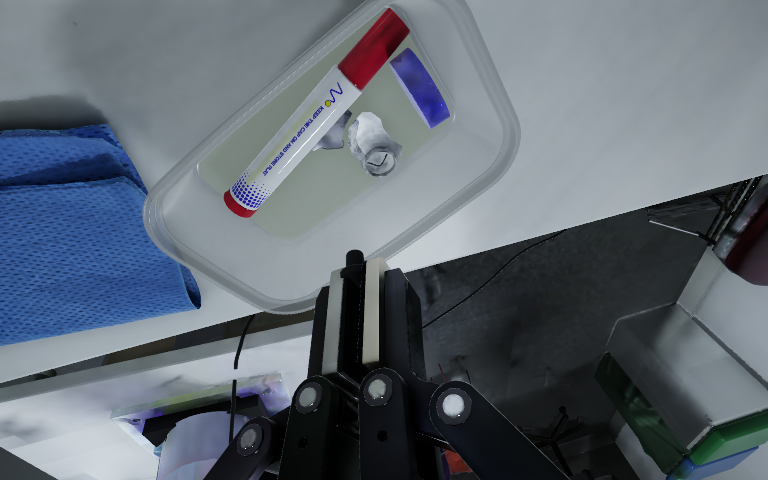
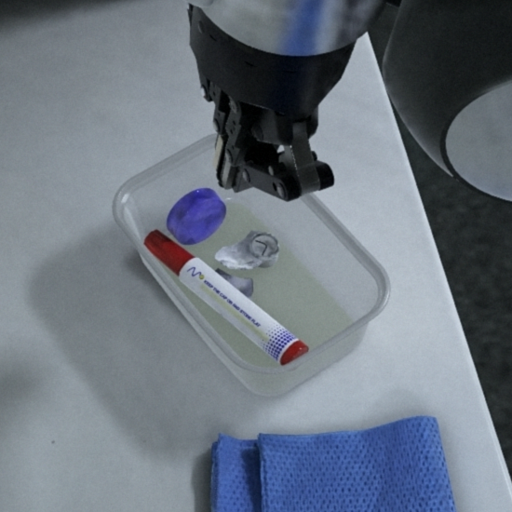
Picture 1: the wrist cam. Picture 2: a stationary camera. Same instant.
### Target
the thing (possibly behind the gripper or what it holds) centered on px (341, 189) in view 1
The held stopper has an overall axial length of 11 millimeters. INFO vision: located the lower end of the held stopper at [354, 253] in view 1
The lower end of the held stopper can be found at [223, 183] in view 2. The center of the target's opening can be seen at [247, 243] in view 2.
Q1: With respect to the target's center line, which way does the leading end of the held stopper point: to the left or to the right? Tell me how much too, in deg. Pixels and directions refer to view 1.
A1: 9° right
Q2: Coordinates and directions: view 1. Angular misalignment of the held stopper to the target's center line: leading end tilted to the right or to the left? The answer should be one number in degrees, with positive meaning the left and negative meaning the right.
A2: -9
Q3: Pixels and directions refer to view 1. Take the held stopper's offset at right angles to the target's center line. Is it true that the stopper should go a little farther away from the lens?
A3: Yes
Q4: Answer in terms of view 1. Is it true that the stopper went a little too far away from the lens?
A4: No
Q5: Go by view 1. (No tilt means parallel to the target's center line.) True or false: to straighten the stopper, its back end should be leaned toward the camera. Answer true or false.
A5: true
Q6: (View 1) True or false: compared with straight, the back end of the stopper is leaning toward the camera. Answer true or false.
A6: false
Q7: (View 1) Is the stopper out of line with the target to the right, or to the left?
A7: left
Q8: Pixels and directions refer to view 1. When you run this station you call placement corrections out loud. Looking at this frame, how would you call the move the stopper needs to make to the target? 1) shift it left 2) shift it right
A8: 2
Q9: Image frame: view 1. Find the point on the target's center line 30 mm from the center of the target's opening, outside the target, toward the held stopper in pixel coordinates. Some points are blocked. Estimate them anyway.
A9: [351, 226]
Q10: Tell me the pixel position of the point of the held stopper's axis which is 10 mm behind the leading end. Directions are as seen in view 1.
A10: [355, 278]
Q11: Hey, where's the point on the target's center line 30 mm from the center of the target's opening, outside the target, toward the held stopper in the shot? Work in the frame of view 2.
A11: [245, 213]
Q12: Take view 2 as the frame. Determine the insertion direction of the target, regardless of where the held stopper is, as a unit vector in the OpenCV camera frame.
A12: [0.04, 0.54, 0.84]
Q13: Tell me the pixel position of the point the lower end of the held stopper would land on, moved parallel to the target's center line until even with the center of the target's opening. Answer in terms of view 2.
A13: [228, 248]
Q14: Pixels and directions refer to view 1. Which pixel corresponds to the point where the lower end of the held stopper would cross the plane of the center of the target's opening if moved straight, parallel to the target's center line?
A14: [332, 168]
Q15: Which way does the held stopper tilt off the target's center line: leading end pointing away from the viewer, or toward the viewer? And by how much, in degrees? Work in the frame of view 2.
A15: Unclear from this view: somewhere between 2° away and 35° away. I'd look again from closer, or from another side.
